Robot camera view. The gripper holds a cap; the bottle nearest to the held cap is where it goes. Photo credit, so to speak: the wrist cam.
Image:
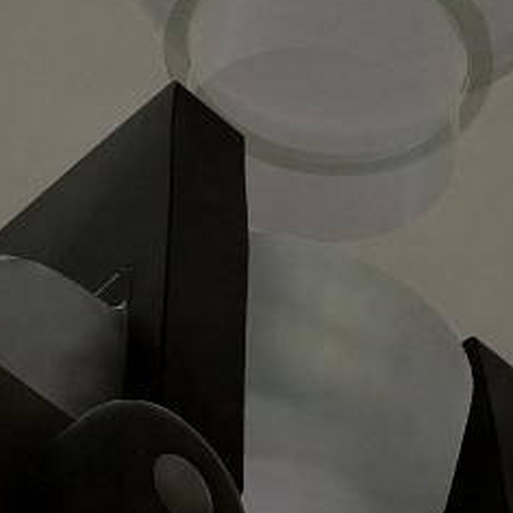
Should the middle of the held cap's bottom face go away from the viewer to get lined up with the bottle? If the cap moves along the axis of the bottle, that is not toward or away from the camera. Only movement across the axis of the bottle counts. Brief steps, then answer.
Leading end at x=286, y=351, bottle at x=316, y=150
Gap along the axis ≈ 17.0 mm
Pushed straight on, it lands at x=308, y=184
Its miss has a component of 35.2 px away from the viewer
Scale that way ≈ 8.47 px/mm
Offset = 35.2 / 8.47 = 4.2 mm
Final answer: no

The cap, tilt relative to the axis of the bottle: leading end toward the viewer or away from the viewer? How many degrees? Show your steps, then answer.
If it were straight, the cap would be seen about 53° from end-on
It's seen about 56° from end-on
Its tail end leans 56 - 53 = 3° away from the viewer, so its leading end points toward the viewer
Final answer: toward, 3°

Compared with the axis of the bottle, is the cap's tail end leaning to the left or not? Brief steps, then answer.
Leading end at x=286, y=351
10 mm back along its center line: x=253, y=465
If it were straight, that would be at x=271, y=465
The difference has a component of 17.9 px to the left
At about 14.15 px/mm, that's 17.9 / 14.15 = 1.3 mm
Its tail end leans asin(1.3 / 10) = 7° that way, so its leading end points to the right
Final answer: yes
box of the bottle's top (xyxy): [177, 48, 456, 241]
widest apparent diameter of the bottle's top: 280 px
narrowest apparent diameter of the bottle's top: 193 px
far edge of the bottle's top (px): x=304, y=242
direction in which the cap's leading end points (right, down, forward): [0.19, -0.68, 0.71]
